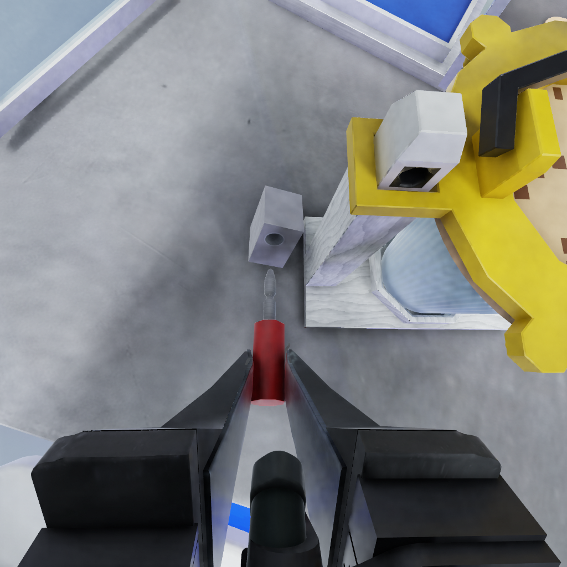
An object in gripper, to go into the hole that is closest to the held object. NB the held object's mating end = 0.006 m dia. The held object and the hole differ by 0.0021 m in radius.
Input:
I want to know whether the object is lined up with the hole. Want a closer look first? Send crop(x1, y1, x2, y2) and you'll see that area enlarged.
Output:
crop(220, 190, 360, 330)
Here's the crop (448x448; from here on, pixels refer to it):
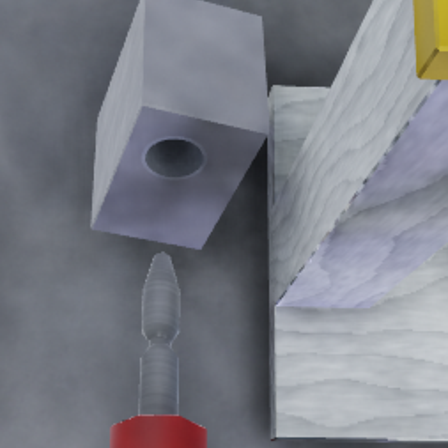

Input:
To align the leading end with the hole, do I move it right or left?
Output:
right

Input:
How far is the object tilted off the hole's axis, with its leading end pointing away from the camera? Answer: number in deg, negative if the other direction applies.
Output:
0

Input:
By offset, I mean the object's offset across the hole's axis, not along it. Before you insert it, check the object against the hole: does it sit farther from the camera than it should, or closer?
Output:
Farther

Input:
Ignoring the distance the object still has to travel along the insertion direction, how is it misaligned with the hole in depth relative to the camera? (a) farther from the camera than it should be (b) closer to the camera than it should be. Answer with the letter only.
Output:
a

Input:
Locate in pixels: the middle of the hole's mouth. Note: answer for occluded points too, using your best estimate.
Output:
[174, 158]

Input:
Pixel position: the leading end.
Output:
[162, 256]

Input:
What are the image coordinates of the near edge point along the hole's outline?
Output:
[174, 138]

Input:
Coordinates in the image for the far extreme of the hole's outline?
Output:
[174, 177]

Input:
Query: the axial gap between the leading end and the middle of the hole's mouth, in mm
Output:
18.8

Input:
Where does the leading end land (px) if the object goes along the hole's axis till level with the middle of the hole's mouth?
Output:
[162, 169]

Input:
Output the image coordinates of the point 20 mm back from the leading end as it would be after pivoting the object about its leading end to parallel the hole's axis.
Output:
[161, 361]
